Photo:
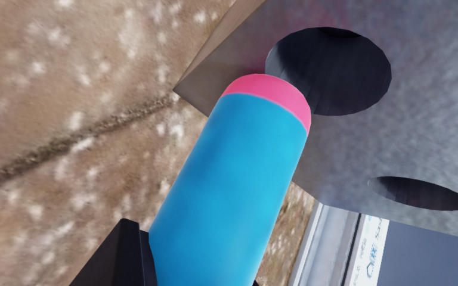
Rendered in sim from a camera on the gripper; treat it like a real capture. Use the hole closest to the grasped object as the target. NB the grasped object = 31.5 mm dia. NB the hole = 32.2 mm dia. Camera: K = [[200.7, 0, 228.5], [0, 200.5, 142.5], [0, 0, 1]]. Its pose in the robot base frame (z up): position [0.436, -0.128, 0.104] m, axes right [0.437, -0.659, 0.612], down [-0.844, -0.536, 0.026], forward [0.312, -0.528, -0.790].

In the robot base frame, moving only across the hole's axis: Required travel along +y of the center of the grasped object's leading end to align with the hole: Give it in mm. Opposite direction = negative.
1

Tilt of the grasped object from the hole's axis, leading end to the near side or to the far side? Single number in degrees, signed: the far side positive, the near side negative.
-1

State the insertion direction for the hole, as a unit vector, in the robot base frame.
[1.00, 0.00, 0.00]

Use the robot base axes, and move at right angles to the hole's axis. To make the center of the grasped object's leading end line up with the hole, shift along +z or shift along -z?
+z

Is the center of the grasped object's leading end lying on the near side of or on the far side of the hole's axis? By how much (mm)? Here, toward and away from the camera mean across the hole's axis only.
13 mm to the far side

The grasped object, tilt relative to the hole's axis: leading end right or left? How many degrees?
1° left

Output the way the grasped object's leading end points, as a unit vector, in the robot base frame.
[1.00, 0.02, 0.00]

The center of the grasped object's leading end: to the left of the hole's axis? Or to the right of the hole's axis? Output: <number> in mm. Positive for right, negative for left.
-11
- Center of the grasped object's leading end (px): (270, 99)
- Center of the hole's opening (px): (318, 81)
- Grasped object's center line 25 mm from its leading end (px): (241, 162)
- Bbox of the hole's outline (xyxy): [265, 26, 391, 115]
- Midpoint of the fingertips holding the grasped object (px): (173, 277)
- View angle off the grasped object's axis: 57°
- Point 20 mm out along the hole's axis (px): (295, 140)
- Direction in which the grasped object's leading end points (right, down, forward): [0.42, -0.86, 0.30]
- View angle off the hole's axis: 48°
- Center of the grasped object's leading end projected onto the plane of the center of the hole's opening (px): (272, 94)
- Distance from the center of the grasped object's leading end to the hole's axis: 18 mm
